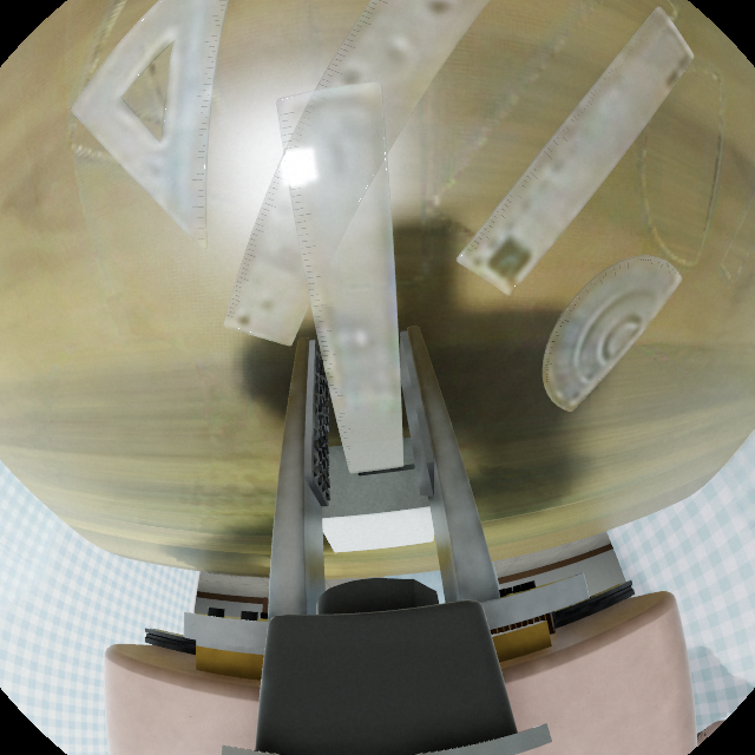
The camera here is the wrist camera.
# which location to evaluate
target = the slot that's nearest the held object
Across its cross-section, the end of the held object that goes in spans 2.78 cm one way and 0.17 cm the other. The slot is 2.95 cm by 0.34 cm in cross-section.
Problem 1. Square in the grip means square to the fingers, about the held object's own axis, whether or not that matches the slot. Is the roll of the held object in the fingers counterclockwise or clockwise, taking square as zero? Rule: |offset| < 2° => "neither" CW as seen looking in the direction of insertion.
neither
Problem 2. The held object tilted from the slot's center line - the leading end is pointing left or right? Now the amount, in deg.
left, 0.6°
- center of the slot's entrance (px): (386, 470)
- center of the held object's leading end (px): (376, 469)
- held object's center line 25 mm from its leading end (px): (372, 439)
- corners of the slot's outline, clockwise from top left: (357, 470), (414, 463), (415, 469), (358, 476)
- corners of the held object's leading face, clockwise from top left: (350, 471), (401, 465), (402, 468), (350, 473)
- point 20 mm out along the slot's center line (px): (383, 446)
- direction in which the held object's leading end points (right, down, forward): [0.08, 0.76, 0.65]
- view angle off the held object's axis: 34.1°
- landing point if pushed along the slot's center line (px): (376, 471)
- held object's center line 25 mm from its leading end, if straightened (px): (371, 439)
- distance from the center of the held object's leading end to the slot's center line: 5 mm
